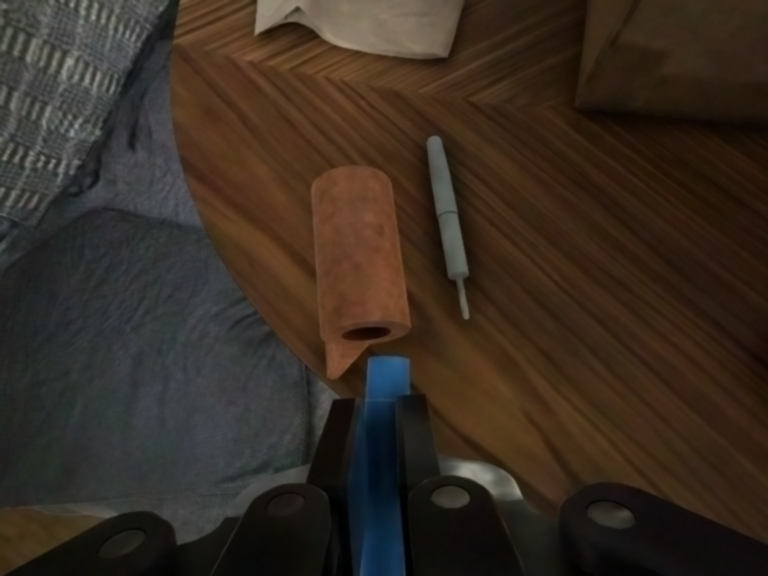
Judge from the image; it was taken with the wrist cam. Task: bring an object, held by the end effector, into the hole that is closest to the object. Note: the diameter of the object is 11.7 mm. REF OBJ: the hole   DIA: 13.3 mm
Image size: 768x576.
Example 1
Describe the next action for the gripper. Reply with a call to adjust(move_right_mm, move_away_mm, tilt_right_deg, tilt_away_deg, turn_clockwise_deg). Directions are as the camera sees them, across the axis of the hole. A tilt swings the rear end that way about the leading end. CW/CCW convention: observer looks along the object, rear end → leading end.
adjust(-5.1, 3.0, 8, -4, 0)
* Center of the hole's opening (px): (366, 334)
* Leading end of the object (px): (388, 358)
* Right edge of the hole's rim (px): (391, 331)
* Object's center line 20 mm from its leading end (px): (386, 442)
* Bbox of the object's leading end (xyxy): [368, 355, 409, 361]
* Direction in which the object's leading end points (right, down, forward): [0.03, -0.96, 0.28]
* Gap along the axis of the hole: 7.8 mm
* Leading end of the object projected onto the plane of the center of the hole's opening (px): (385, 329)
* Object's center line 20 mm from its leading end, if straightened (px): (398, 442)
